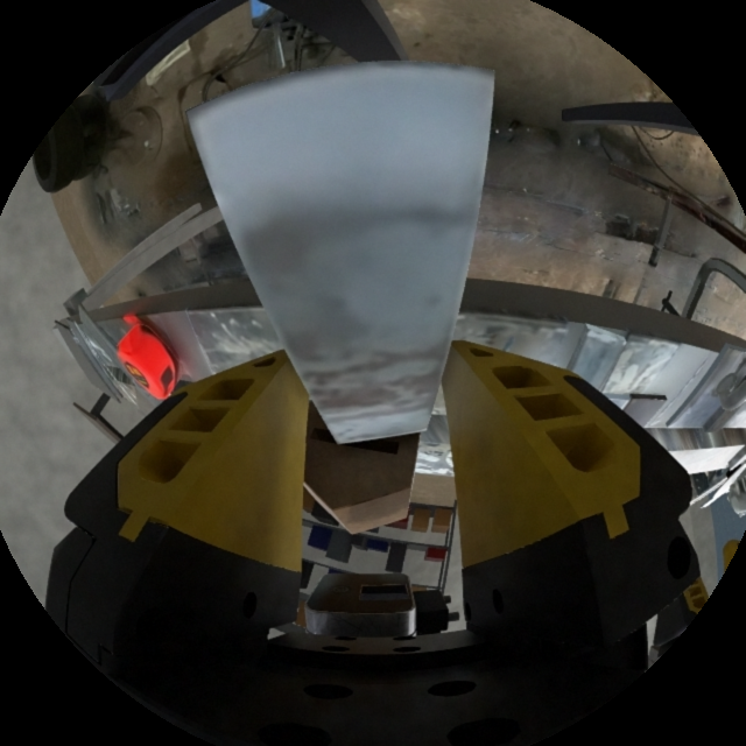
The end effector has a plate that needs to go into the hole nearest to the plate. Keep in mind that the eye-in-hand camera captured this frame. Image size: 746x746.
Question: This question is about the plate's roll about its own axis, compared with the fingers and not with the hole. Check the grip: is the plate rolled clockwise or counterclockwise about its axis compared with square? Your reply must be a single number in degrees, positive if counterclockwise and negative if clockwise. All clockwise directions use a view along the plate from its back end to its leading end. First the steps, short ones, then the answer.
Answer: Across its leading end, its midline runs from [337, 439] to [425, 426]
Square in the fingers, that would run from [337, 434] to [426, 430]
So it's rolled about 7° counterclockwise
So: 7
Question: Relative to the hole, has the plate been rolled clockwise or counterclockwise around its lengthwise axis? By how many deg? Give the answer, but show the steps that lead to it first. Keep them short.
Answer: Across its leading end, its midline runs from [337, 439] to [425, 426]
Matched to the hole, that would run from [338, 425] to [426, 440]
So it's rolled about 20° counterclockwise
So: Counterclockwise, 20 degrees
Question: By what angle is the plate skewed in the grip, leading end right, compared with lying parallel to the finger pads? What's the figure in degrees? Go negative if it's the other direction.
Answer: 1
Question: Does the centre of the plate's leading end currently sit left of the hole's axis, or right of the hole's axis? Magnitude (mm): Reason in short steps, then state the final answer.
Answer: Leading end at [381, 433], hole at [353, 440]
Gap along the axis ≈ 4.7 mm
Pushed straight in, it lands at [382, 438]
Its miss has a component of 28.6 px right
Scale that way ≈ 2.16 px/mm
Offset = 28.6 / 2.16 = 13.2 mm
So: Right, 13.2 mm
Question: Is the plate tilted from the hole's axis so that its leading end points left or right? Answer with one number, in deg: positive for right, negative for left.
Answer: 1
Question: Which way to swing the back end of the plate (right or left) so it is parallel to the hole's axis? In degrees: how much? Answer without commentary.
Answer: Right, 1 degree
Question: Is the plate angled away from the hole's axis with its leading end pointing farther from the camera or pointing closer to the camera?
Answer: Farther
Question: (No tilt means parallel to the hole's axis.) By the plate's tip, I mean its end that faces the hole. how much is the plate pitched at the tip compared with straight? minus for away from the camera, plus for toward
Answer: -10°
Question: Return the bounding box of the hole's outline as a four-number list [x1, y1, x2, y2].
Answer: [309, 427, 399, 454]
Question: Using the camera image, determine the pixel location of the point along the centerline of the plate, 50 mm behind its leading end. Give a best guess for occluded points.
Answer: [374, 372]
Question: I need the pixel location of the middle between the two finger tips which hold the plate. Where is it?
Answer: [373, 358]
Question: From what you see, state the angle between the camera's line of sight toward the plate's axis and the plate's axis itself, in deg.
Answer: 21 degrees
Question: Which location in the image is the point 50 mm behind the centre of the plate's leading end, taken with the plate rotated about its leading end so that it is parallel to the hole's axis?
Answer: [373, 351]
